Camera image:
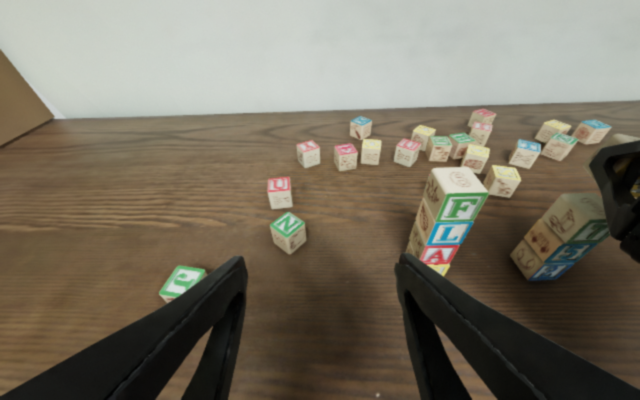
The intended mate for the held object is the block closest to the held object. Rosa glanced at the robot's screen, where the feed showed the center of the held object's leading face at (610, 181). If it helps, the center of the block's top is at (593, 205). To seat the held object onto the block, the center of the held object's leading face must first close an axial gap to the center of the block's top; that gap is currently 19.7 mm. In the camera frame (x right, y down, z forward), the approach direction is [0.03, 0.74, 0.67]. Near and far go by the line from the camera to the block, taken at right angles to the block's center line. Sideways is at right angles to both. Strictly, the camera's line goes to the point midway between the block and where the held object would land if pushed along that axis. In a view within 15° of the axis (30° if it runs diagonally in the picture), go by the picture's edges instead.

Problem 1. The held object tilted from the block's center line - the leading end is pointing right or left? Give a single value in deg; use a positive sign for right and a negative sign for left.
-6
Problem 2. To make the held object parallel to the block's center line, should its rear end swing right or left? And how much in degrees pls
6 degrees left
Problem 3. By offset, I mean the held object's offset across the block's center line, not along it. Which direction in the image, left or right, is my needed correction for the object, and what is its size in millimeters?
Right, 2.5 mm
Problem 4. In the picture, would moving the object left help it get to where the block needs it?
No
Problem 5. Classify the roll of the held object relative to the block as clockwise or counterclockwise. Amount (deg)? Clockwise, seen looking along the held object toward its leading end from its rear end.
20 degrees clockwise
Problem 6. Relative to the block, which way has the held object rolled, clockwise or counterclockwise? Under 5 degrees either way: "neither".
clockwise
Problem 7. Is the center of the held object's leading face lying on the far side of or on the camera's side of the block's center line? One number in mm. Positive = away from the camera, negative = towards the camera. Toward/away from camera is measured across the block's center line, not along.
+4.9
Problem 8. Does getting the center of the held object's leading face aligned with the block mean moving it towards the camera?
yes
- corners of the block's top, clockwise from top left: (561, 193), (595, 192), (630, 218), (591, 219)
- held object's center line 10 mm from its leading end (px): (623, 171)
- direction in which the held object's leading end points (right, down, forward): [-0.09, 0.71, 0.70]
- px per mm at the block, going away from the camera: 0.7
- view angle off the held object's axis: 70 degrees
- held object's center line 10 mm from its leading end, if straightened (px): (621, 171)
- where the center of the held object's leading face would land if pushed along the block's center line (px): (592, 200)
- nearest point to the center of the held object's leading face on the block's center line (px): (612, 185)
